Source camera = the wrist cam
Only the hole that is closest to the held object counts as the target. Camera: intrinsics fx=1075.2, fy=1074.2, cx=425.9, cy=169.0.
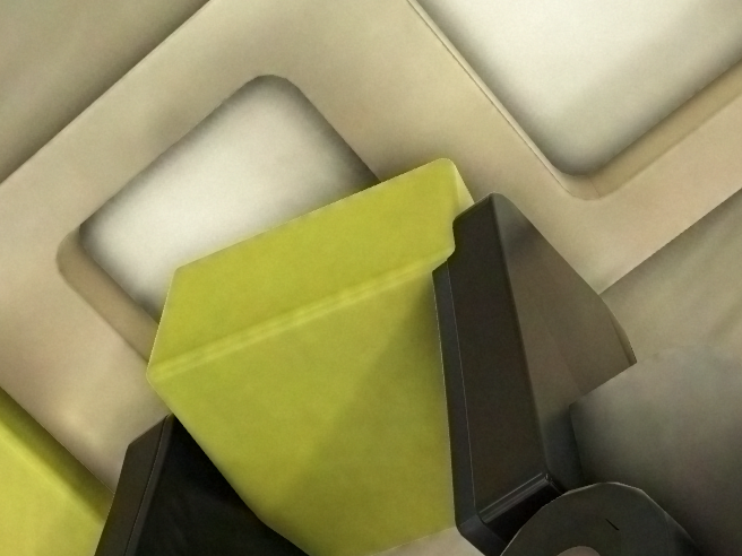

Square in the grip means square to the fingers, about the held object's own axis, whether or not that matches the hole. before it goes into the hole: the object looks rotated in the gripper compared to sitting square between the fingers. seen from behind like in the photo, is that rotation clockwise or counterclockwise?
clockwise
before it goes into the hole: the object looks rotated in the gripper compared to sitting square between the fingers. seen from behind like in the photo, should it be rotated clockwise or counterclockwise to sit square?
counterclockwise
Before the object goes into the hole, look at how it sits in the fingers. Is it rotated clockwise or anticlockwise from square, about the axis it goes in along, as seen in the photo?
It's rotated clockwise from square.
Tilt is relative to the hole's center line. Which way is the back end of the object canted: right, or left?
It's canted right.
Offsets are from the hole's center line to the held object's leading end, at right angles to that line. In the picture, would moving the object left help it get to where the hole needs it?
Yes
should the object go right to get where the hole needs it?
no
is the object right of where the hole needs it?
yes
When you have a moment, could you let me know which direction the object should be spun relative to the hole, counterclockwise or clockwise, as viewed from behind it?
Counterclockwise
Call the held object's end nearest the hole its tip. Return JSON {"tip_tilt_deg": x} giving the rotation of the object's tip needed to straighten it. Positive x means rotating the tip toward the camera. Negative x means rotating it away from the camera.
{"tip_tilt_deg": -13}
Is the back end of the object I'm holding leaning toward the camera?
No.
